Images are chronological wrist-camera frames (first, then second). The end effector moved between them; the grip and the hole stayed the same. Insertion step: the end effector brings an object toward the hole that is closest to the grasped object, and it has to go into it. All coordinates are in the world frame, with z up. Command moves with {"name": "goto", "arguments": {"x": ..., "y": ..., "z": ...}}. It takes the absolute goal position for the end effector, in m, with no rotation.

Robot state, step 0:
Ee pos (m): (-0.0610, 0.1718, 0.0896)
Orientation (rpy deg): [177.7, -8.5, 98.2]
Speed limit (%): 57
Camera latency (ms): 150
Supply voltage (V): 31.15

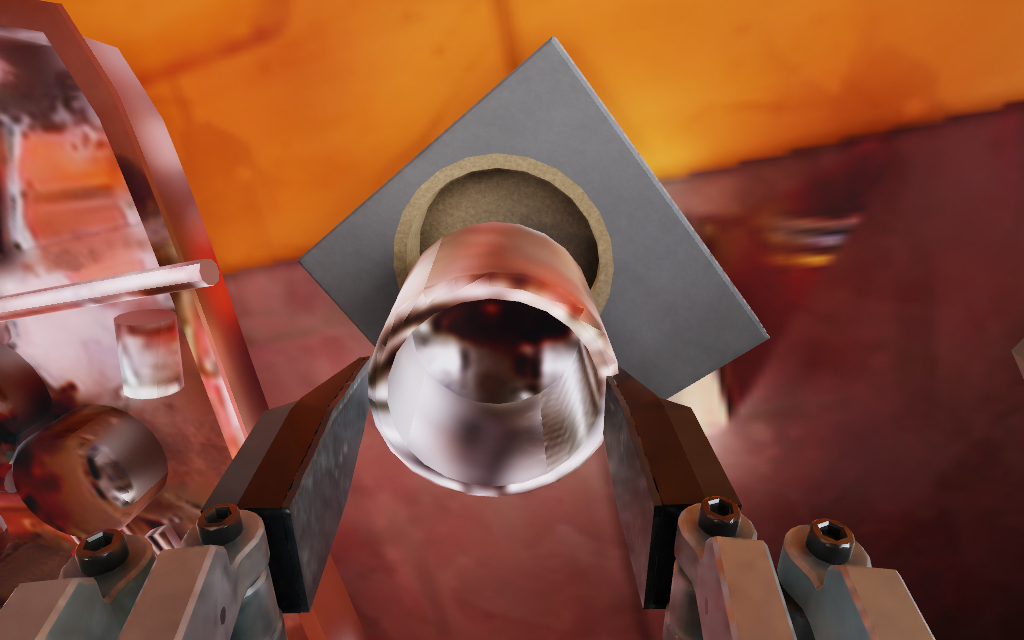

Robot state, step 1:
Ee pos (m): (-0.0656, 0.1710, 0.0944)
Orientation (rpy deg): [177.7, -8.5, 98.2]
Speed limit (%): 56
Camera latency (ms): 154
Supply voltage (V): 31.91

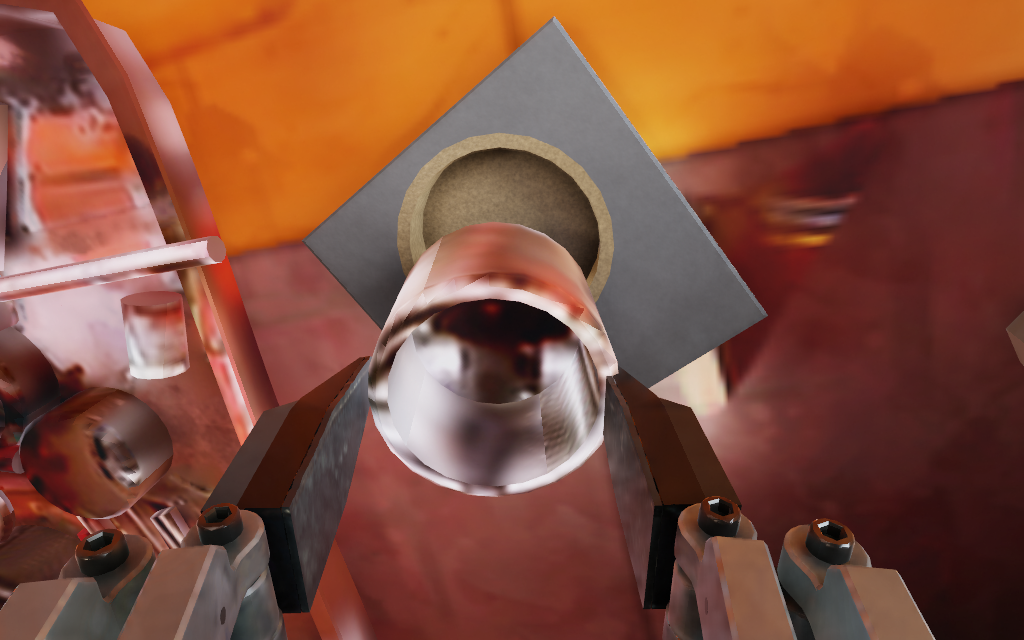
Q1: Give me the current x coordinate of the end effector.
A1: -0.0656
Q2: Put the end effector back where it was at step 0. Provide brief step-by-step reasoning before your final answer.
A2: Now at (-0.0656, 0.1710, 0.0944)
Move by (0.0046, 0.0008, -0.0048)
x: -0.0656 + 0.0046 = -0.0610
y: 0.1710 + 0.0008 = 0.1718
z: 0.0944 - 0.0048 = 0.0896
Answer: {"name": "goto", "arguments": {"x": -0.0610, "y": 0.1718, "z": 0.0896}}
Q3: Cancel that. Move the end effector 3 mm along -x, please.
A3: {"name": "goto", "arguments": {"x": -0.0686, "y": 0.1710, "z": 0.0944}}
